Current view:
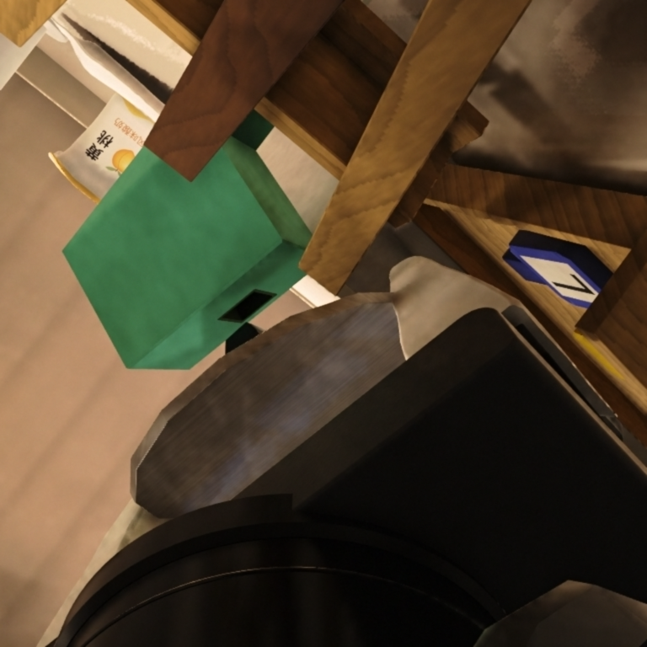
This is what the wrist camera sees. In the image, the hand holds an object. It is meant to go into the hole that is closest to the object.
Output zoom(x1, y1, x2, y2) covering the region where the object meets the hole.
zoom(160, 290, 360, 490)
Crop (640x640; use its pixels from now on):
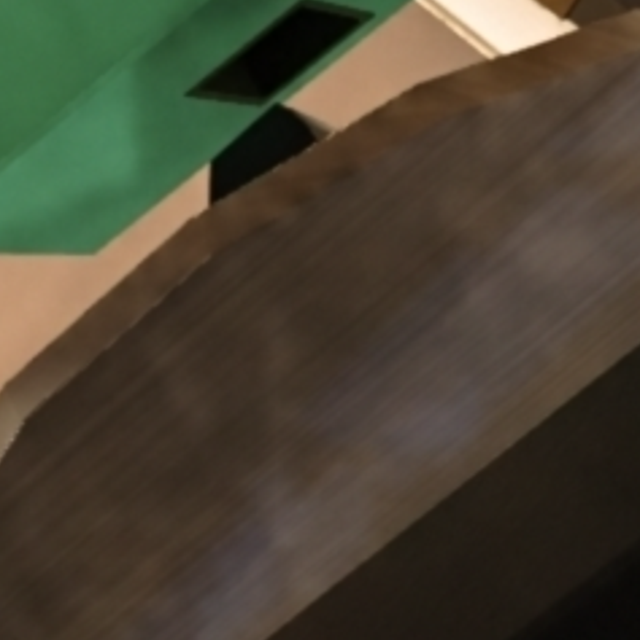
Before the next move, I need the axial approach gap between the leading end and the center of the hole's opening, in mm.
7 mm
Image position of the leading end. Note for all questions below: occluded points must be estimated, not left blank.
x=266, y=140
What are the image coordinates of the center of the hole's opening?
x=282, y=54
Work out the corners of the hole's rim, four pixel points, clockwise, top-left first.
x=197, y=89, x=300, y=5, x=363, y=19, x=265, y=99
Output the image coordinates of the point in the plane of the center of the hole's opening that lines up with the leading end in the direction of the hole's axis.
x=223, y=70
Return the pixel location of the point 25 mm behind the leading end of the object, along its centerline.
x=431, y=403
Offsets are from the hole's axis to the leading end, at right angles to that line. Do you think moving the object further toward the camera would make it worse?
Yes
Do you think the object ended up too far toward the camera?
Yes
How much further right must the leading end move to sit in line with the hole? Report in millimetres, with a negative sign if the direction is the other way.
4
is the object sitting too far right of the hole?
no
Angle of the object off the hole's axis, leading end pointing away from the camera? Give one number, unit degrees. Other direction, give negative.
11
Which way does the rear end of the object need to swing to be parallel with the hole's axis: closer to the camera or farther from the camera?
Farther
